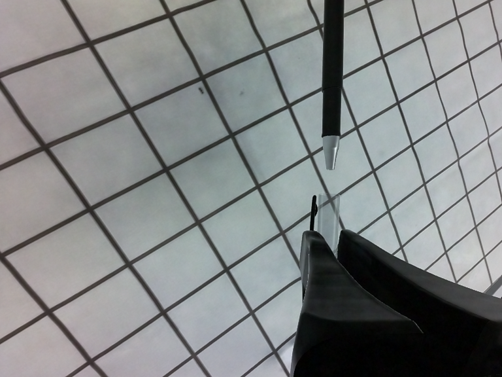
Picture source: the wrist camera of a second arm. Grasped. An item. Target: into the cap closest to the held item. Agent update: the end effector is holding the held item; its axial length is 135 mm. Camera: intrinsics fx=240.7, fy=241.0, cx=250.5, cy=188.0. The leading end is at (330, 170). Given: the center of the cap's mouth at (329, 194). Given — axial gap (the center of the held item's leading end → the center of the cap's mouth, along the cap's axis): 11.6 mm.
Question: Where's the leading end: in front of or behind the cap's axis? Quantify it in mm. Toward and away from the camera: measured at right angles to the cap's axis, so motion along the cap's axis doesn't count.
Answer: Can't tell exactly from this view: somewhere between 10.0 mm in front and 8.0 mm behind. I'd look again from closer, or from another side.
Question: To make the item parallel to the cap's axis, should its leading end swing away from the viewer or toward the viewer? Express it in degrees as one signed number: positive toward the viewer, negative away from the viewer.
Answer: -4
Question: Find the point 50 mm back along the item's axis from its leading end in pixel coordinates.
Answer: (332, 61)
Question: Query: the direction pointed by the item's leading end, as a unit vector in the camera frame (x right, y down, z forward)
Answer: [-0.02, 1.00, 0.02]
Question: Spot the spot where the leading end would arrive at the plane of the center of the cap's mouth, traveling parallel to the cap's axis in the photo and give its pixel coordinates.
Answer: (329, 194)
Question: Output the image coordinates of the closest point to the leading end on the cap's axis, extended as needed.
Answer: (330, 170)
